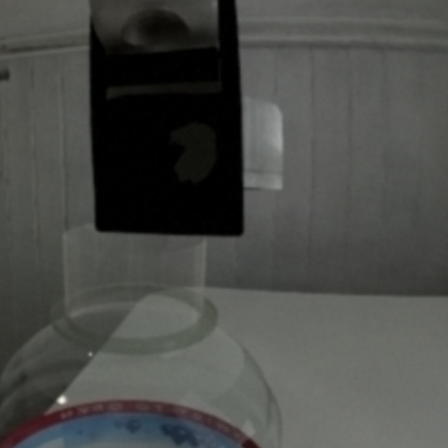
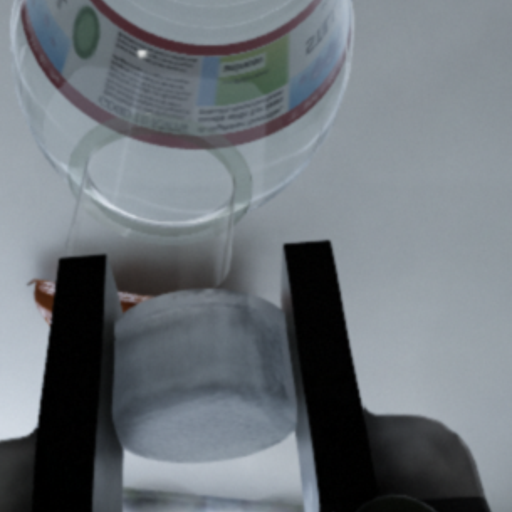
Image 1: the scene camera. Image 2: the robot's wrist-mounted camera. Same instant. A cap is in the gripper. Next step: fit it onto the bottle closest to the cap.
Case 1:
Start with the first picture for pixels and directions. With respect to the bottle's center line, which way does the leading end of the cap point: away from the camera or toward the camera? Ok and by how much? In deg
Toward, 8°
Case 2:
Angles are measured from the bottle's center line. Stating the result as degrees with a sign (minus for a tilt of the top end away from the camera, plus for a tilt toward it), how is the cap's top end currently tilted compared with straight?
-8°
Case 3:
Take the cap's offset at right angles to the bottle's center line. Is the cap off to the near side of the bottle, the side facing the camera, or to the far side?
far
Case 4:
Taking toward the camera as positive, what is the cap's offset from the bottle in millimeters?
-6 mm
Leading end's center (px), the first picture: [203, 187]
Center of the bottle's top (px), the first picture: [134, 308]
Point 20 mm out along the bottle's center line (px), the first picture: [134, 197]
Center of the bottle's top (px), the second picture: [159, 189]
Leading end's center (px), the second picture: [199, 340]
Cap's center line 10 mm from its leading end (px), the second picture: [203, 400]
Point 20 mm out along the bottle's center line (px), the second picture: [143, 293]
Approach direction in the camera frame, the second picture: [0.08, -0.78, 0.62]
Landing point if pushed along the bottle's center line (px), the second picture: [209, 235]
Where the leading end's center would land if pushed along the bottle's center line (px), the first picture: [200, 296]
